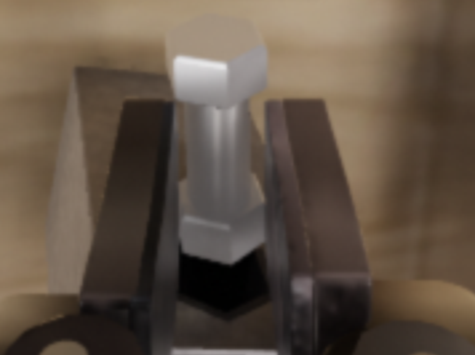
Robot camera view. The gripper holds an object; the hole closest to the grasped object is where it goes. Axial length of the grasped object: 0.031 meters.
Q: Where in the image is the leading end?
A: (220, 232)
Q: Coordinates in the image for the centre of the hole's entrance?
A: (213, 269)
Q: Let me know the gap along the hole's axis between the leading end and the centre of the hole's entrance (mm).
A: 4.2 mm
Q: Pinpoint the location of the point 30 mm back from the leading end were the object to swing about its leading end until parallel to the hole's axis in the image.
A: (267, 37)
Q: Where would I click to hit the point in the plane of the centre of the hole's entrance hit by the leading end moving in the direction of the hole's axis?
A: (214, 256)
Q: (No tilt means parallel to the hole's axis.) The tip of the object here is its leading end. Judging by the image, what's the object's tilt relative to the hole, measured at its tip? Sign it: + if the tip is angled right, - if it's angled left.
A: 12°
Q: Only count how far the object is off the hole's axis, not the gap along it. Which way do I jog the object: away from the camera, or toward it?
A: toward
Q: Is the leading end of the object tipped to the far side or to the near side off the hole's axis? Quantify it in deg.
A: Far side, 8°
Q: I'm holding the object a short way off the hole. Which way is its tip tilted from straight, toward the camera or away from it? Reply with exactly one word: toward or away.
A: away
